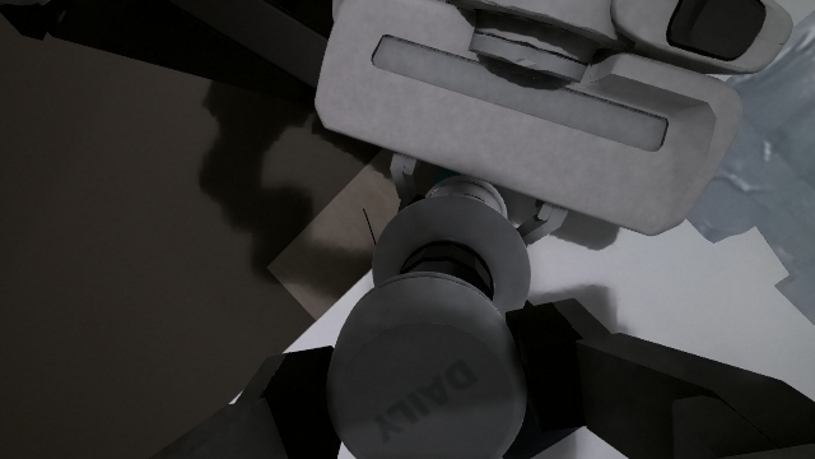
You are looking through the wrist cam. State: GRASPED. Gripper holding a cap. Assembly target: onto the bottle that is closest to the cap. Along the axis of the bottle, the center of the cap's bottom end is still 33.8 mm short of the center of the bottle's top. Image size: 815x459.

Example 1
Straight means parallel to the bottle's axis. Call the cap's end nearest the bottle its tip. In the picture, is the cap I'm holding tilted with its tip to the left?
Yes
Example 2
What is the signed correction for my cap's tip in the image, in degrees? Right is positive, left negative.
8°
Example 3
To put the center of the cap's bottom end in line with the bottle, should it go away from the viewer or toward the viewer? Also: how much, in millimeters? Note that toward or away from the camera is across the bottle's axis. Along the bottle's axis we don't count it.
3 mm away
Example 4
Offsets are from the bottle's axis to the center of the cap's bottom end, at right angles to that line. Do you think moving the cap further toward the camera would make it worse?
Yes
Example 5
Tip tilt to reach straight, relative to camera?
4° toward the camera.
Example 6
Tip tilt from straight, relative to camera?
4° away from the camera.
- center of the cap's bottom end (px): (424, 352)
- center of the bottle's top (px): (440, 305)
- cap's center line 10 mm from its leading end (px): (424, 377)
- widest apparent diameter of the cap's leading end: 170 px
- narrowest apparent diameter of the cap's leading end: 157 px
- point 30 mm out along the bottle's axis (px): (427, 356)
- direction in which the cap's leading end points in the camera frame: [0.04, -0.17, 0.98]
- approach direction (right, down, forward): [0.19, -0.21, 0.96]
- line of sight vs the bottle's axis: 25°
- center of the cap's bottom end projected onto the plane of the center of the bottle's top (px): (439, 296)
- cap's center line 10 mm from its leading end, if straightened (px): (417, 378)
